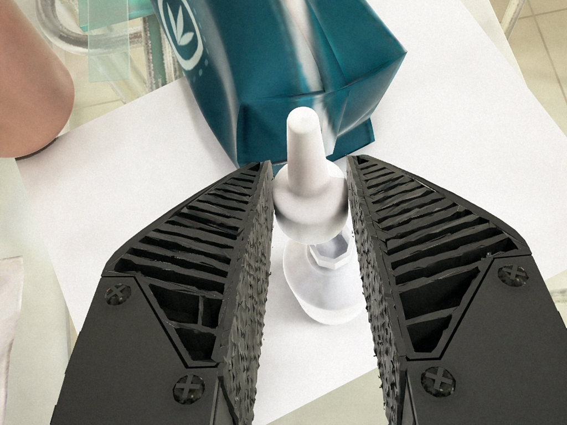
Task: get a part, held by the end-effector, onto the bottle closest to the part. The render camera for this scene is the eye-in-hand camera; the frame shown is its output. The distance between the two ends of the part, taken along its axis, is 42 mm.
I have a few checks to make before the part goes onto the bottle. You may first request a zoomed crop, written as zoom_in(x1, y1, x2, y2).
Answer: zoom_in(220, 80, 430, 290)
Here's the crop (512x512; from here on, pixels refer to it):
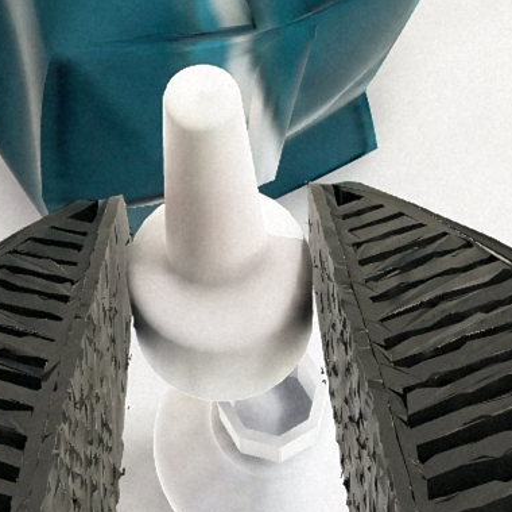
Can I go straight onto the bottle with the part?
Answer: Not yet. Tilt the part's top 9° toward the bottom of the picture, pivoting on its lower end. Shift the part 5.2 mm right and 1.0 mm toward the bottom of the picture. Then slide it straight on.
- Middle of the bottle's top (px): [272, 392]
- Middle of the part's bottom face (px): [224, 323]
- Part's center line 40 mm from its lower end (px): [202, 107]
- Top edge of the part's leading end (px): [223, 245]
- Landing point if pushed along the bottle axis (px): [233, 386]
